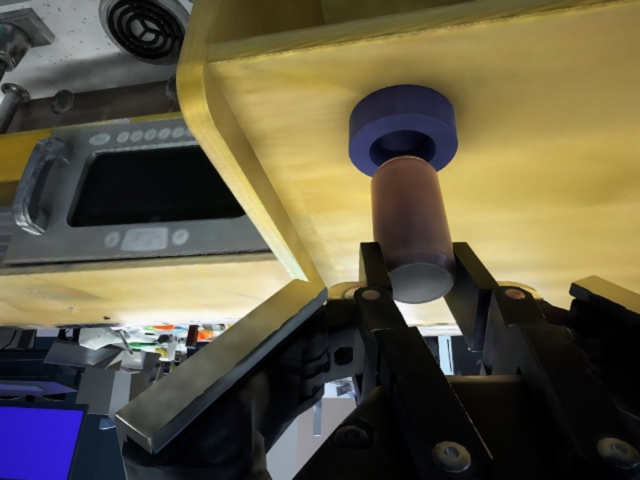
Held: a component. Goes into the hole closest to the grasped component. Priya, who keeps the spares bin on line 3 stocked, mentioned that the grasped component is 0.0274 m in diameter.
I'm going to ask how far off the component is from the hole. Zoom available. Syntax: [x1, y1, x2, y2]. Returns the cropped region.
[260, 100, 540, 380]
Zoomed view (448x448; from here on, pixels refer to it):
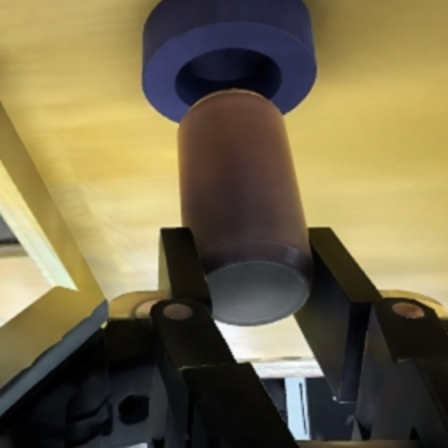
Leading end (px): (229, 125)
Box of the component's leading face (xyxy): [181, 86, 278, 161]
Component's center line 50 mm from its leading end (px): (249, 278)
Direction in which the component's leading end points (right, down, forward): [0.04, -0.74, 0.67]
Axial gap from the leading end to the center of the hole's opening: 15.9 mm
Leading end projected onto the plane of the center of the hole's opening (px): (227, 76)
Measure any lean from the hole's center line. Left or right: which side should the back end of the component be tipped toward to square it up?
Left
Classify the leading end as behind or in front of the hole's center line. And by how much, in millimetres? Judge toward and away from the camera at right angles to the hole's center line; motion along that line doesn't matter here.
In front, 3.0 mm
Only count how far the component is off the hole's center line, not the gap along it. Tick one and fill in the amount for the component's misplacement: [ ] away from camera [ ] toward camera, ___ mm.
Toward camera, 3.0 mm
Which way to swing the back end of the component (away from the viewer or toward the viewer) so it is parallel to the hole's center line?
Away
